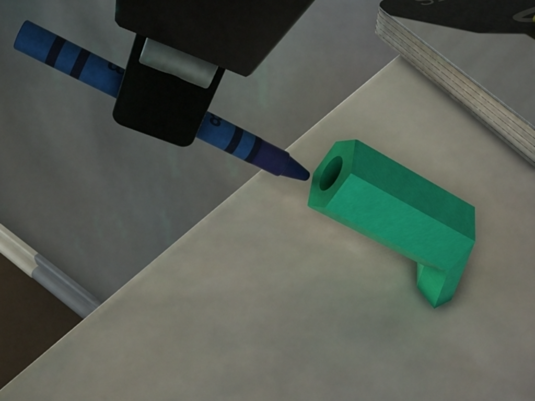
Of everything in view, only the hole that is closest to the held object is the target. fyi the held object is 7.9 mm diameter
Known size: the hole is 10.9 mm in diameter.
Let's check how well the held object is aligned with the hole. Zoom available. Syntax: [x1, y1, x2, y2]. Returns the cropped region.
[220, 90, 360, 230]
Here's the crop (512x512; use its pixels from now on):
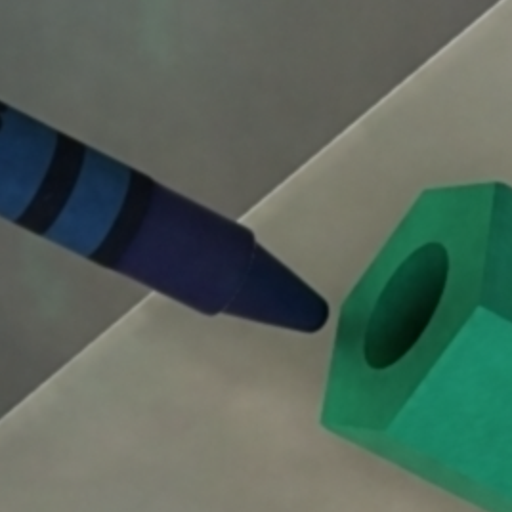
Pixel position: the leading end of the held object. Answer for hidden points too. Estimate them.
(325, 320)
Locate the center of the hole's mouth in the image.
(405, 305)
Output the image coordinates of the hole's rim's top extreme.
(439, 242)
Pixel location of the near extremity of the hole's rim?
(431, 318)
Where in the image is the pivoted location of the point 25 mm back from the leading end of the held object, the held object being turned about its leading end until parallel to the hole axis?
(58, 178)
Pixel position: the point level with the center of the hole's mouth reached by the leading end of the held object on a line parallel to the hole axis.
(342, 330)
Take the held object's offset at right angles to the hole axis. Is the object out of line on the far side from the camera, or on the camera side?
On the far side from the camera, 9 mm.
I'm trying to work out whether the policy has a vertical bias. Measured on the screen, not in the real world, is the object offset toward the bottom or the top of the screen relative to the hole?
Bottom
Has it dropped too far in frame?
Yes
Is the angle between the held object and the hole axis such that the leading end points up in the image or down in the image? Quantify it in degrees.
up, 1°
